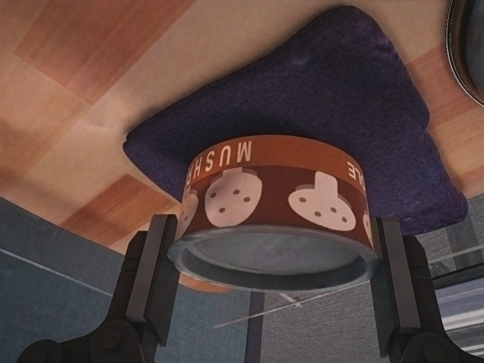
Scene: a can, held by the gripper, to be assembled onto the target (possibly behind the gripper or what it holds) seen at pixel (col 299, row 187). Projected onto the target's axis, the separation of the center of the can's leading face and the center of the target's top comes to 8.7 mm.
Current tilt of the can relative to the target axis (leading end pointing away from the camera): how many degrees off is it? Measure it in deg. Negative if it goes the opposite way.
-12
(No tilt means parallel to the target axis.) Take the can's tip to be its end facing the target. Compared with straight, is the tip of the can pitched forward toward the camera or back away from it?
The tip is pitched forward toward the camera.
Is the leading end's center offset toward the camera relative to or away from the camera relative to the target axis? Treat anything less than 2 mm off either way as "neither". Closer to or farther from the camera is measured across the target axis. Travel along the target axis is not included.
Toward
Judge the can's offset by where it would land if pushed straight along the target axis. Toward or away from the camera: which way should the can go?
Away from the camera
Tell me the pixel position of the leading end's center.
(274, 182)
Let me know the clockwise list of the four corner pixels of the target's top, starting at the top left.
(105, 144), (377, 8), (472, 226), (261, 275)
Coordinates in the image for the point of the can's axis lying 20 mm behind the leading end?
(272, 235)
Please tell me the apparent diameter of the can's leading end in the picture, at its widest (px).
176
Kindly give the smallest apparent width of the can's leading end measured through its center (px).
83
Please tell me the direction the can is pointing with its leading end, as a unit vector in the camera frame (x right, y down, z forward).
[0.07, -0.88, 0.47]
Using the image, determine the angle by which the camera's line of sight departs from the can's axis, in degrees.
62
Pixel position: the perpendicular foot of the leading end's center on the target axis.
(299, 205)
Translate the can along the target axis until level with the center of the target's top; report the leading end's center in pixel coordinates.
(274, 164)
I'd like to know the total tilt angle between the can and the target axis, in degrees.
12
